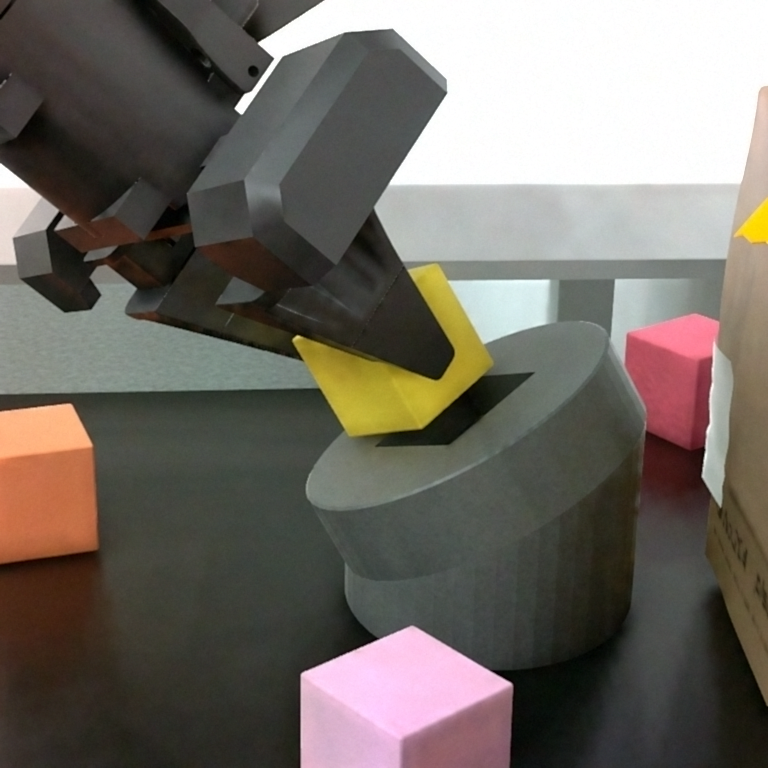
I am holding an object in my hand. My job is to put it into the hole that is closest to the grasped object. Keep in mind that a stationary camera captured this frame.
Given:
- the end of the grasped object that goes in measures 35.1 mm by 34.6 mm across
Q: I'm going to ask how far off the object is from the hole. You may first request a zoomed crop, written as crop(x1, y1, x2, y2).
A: crop(220, 170, 630, 580)
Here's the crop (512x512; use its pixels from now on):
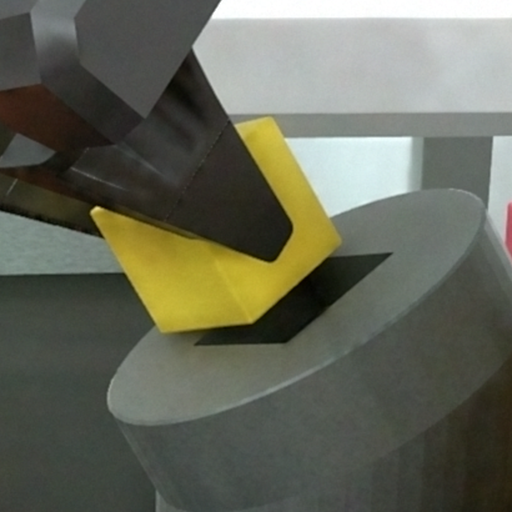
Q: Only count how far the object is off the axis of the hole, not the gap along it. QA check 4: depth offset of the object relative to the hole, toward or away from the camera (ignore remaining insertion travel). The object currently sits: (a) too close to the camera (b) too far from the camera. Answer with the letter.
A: b
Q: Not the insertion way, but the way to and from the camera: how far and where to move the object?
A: 18.1 mm closer to the camera
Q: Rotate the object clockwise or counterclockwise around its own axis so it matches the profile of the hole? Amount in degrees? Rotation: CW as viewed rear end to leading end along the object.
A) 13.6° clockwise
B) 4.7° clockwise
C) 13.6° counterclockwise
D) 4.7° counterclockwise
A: B
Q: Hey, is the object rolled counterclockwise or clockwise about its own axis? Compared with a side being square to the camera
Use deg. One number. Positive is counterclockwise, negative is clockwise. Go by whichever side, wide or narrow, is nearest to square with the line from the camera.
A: 35.4
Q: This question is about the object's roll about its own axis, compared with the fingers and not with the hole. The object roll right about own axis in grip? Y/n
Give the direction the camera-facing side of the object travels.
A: yes
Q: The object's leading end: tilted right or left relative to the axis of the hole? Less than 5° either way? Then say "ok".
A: ok
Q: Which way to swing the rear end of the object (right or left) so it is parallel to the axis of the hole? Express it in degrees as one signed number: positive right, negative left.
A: 1.2
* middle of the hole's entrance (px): (292, 299)
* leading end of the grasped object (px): (252, 290)
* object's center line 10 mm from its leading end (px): (231, 255)
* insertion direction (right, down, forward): [0.47, 0.84, 0.27]
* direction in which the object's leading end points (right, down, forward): [0.49, 0.83, 0.27]
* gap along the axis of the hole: 1.0 mm
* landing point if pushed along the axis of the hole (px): (254, 293)
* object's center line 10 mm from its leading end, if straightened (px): (232, 254)
